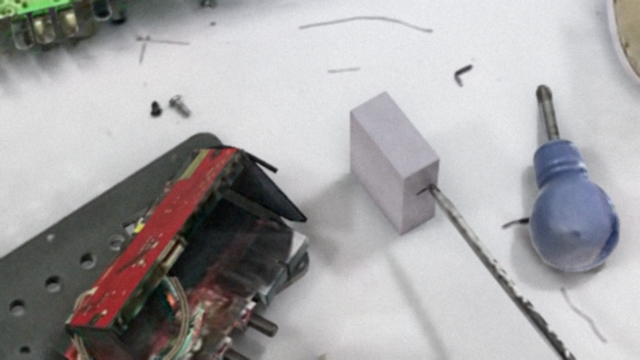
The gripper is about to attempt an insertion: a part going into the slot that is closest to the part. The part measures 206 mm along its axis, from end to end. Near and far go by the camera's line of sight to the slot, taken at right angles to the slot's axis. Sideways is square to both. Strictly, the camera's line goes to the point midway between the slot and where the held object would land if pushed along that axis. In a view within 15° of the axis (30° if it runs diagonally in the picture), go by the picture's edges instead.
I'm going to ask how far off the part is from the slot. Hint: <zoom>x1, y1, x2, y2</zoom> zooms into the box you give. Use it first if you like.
<zoom>400, 150, 500, 250</zoom>
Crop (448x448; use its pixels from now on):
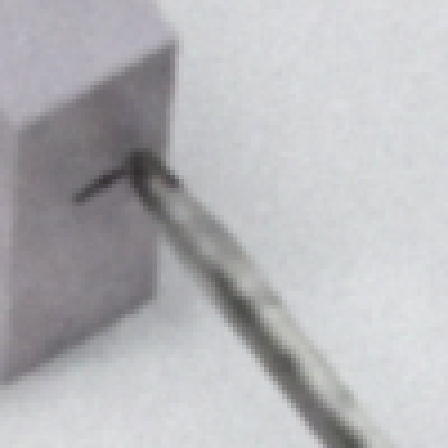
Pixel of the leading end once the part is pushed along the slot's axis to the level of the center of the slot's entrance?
(130, 153)
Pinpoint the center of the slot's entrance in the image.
(101, 183)
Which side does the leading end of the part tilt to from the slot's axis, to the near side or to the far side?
Far side
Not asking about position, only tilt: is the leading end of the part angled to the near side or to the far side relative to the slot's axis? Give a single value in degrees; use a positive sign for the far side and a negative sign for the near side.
9
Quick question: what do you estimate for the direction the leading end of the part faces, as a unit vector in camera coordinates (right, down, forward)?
[-0.49, -0.67, 0.56]
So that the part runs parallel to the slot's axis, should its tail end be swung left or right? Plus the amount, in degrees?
0°
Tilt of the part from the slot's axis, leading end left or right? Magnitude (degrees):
0°
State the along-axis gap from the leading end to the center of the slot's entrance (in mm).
0.4 mm
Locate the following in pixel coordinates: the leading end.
(133, 156)
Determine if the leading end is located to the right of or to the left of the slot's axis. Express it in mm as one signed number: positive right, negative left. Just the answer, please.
3.9
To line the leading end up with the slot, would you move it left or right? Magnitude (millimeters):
Left, 3.9 mm
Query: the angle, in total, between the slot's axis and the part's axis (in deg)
9°
